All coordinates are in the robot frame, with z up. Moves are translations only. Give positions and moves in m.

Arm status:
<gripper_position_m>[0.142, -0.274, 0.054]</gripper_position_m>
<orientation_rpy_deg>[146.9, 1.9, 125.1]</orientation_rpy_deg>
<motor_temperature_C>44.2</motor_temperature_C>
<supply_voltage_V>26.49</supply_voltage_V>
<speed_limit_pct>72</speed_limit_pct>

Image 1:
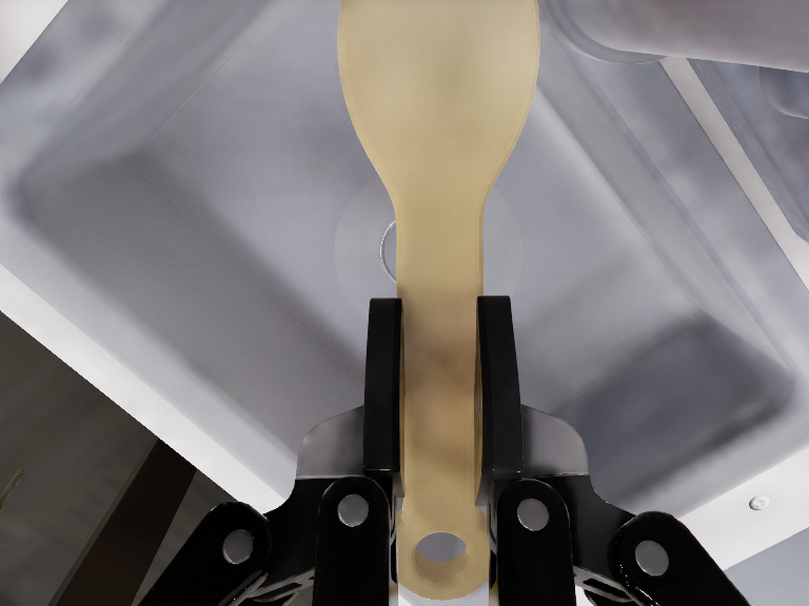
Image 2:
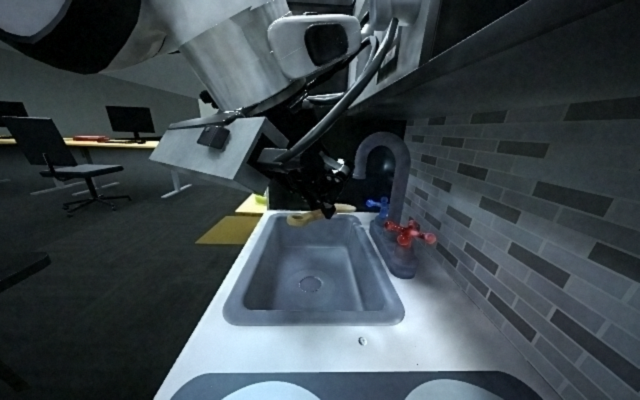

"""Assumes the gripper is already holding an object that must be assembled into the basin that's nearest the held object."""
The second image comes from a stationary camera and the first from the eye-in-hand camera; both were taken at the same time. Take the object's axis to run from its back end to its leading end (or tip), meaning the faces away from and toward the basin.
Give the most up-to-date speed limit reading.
72%
